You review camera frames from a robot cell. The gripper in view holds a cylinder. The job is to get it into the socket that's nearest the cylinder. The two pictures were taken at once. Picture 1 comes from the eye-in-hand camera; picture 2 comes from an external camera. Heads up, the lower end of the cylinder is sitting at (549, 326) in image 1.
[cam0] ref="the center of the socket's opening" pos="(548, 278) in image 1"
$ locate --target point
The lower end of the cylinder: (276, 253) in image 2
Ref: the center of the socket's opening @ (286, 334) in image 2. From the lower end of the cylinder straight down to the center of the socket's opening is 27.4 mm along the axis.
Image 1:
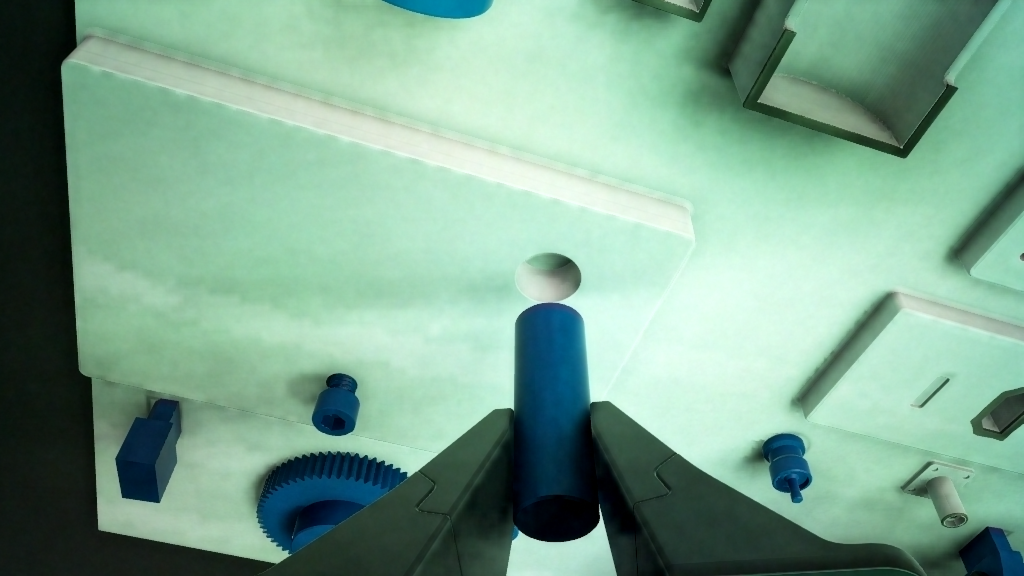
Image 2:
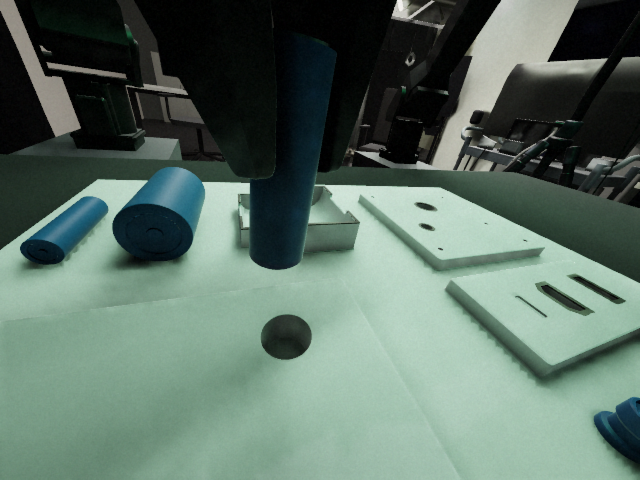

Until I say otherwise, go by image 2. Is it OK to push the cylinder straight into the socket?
Not yet. Tilt the cylinder's tail end 2.2° to the left, pivoting on its leading end. Shift the cylinder 4.9 mm to the right and 8.1 mm nearer to the camera. Then guide it straight in.
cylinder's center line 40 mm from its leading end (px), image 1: (554, 478)
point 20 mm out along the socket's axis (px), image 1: (548, 333)
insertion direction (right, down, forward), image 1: [0.03, -0.66, 0.75]
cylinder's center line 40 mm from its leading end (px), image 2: (290, 98)
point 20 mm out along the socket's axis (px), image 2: (290, 291)
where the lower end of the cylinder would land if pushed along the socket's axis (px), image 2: (273, 314)
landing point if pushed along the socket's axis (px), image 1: (549, 250)
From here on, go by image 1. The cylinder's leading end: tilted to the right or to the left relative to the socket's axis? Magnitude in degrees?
left, 1.3°
